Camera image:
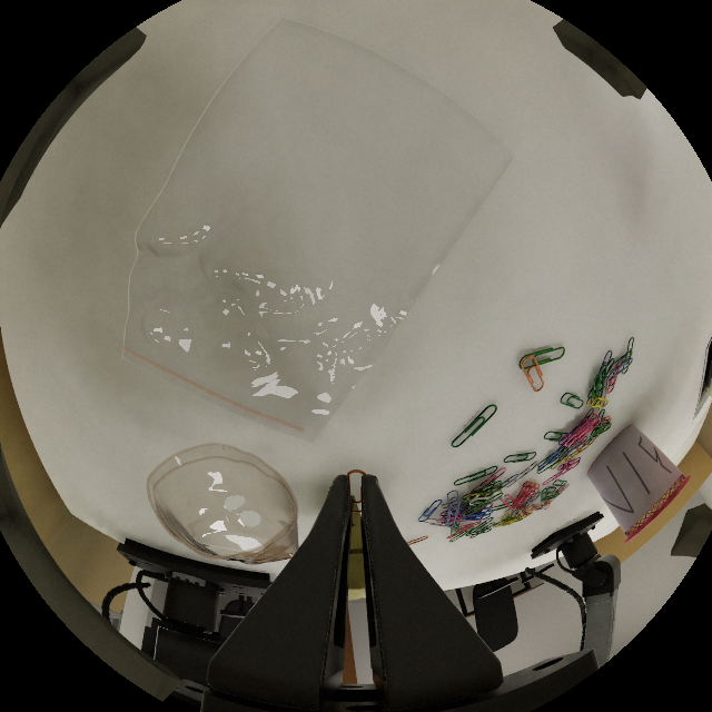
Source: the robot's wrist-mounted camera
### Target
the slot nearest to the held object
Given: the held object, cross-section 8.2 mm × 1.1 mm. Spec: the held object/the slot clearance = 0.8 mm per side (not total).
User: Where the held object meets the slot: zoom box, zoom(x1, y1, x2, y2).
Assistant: zoom(310, 450, 440, 580)
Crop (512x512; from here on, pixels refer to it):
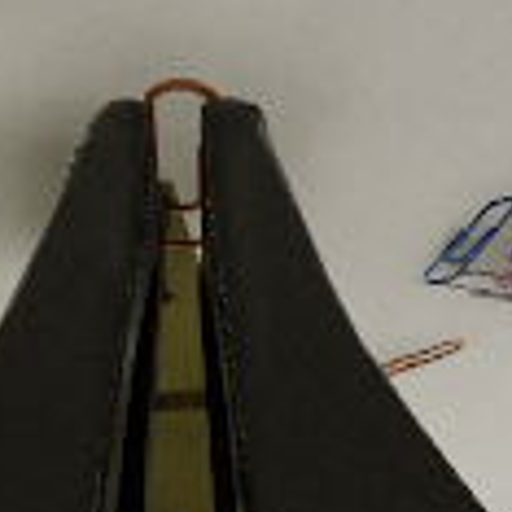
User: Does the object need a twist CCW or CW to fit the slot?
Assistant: It needs a 9.6° twist CCW.
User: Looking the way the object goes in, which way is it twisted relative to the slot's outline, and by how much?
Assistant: Clockwise, 9.6°
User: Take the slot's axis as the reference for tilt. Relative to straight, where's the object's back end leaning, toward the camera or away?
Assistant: It's leaning toward the camera.
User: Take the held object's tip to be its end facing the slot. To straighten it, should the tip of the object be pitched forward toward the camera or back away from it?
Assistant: The tip should be pitched forward toward the camera.
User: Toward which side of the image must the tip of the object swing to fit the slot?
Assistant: Left
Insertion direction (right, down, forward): [-0.11, 0.87, 0.47]
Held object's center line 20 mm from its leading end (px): (177, 150)
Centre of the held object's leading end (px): (180, 247)
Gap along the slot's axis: 34 mm
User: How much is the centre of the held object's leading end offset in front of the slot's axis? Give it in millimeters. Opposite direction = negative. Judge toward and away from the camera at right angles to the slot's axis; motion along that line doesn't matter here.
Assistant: -5
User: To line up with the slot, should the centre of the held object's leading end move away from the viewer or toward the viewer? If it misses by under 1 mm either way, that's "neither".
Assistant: Toward
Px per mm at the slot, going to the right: 7.8
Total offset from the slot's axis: 6 mm
